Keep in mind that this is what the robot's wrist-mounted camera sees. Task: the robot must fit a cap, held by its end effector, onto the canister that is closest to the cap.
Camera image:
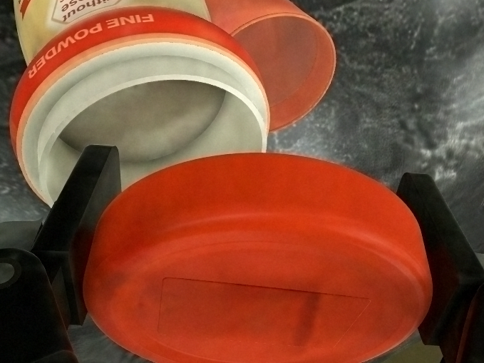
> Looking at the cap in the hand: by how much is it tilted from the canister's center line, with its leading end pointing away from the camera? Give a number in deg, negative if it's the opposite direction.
3.4
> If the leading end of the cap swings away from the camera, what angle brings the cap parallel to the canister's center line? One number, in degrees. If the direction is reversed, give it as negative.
-3.4
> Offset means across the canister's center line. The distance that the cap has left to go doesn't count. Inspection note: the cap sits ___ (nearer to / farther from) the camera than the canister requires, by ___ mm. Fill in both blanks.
Nearer to, 1.2 mm
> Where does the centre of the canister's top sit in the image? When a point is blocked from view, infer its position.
[163, 169]
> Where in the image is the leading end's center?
[258, 263]
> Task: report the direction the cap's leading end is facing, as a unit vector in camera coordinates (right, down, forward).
[-0.01, -0.71, 0.70]
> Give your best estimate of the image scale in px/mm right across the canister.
3.6
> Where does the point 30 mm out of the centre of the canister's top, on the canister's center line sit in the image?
[189, 253]
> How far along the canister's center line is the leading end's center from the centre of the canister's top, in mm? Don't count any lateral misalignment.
40.4 mm
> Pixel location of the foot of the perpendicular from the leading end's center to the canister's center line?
[201, 290]
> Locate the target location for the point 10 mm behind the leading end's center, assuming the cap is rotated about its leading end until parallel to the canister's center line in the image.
[274, 301]
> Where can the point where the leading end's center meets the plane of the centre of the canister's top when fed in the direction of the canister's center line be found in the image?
[209, 149]
